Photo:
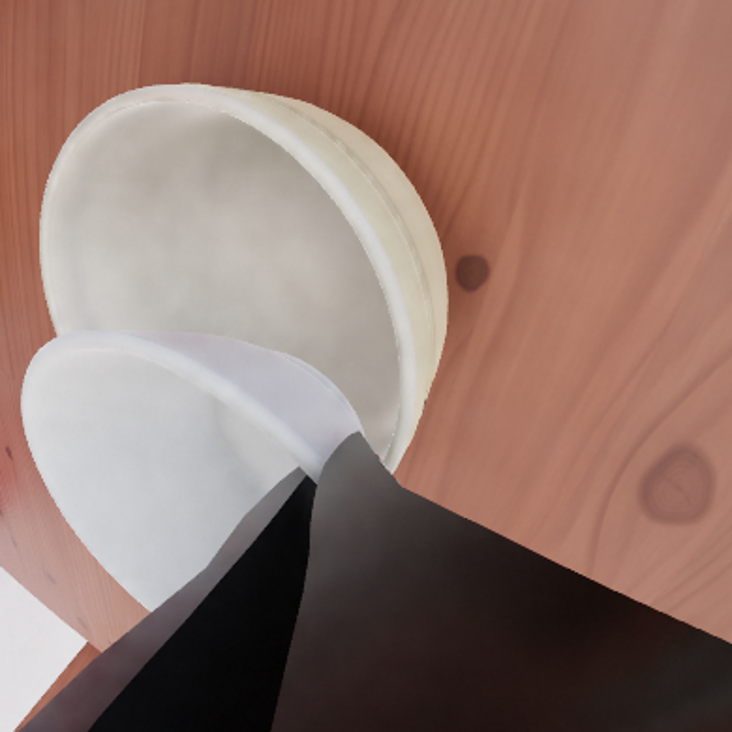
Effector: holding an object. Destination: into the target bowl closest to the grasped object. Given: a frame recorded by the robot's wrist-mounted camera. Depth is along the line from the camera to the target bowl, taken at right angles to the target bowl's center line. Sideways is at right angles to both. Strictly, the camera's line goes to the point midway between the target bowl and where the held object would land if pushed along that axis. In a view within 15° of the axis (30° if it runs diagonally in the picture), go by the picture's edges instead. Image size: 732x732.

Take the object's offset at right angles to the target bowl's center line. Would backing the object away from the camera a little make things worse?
No

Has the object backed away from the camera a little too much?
No

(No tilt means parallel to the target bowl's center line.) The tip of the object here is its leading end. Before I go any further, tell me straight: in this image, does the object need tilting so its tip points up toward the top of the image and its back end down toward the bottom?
No

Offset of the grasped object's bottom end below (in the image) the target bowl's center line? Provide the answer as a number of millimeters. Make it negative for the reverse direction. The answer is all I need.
31

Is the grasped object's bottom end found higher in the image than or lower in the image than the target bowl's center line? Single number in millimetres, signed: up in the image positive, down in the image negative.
-31
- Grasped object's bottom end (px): (286, 426)
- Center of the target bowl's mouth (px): (187, 335)
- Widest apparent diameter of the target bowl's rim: 456 px
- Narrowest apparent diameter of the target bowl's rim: 307 px
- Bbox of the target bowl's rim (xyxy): [45, 101, 399, 521]
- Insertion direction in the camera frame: [0.45, -0.49, 0.75]
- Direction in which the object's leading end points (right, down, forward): [0.42, -0.54, 0.73]
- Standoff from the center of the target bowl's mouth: 2 mm
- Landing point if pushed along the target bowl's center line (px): (291, 421)
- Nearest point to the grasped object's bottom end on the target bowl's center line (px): (181, 339)
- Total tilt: 4 degrees
